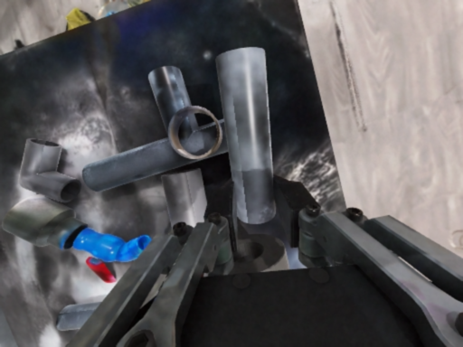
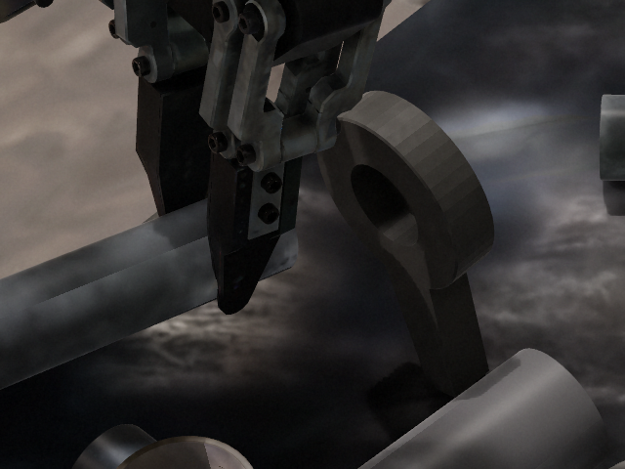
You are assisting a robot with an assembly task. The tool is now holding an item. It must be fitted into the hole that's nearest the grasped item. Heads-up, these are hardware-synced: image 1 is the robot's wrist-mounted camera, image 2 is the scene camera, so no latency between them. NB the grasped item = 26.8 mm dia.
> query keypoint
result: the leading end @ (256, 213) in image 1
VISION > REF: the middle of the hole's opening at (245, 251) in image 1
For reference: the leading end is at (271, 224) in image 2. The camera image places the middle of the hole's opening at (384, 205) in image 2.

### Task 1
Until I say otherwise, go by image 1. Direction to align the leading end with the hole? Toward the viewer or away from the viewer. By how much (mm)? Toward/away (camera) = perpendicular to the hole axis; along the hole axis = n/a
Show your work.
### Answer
Image 1: leading end at (256, 213), hole at (245, 251)
Image 2: leading end at (271, 224), hole at (384, 205)
Let g be the gap along the axis, d the offset away from image 1's camera, and s the offset to the right in image 1
s ≈ 13.9 mm
In image 1 it looks 22.5 mm out along the axis: 0.88 g + 0.47 d - 0.02 s = 22.5
In image 2 it looks -14.8 mm across the axis (down is positive): 0.64 d - 0.77 s = -14.8
Solving: g = 29.3 mm, d = -6.4 mm
Answer: away, 6.4 mm
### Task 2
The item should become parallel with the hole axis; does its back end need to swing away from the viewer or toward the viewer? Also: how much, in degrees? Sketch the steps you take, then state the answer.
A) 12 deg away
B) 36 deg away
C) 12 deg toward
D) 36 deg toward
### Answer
If it were straight, the item would be seen about 71° from end-on
It's seen about 59° from end-on
Its back end leans 71 - 59 = 12° toward the viewer, so its leading end points away from the viewer
Answer: A
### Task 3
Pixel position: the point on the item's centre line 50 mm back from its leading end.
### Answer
(248, 143)
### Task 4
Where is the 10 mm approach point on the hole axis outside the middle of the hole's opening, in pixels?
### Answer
(242, 239)
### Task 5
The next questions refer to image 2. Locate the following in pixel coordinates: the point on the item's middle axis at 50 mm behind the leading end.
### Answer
(118, 286)
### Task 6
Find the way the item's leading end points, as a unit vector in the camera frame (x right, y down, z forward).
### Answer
[0.82, -0.34, 0.47]
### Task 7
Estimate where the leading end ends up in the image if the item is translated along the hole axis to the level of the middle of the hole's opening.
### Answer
(348, 167)
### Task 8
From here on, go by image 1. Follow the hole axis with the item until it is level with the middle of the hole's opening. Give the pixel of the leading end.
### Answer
(265, 251)
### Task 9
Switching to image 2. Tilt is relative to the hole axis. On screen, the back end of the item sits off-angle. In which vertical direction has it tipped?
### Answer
Up
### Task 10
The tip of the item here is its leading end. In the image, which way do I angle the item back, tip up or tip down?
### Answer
Tip up
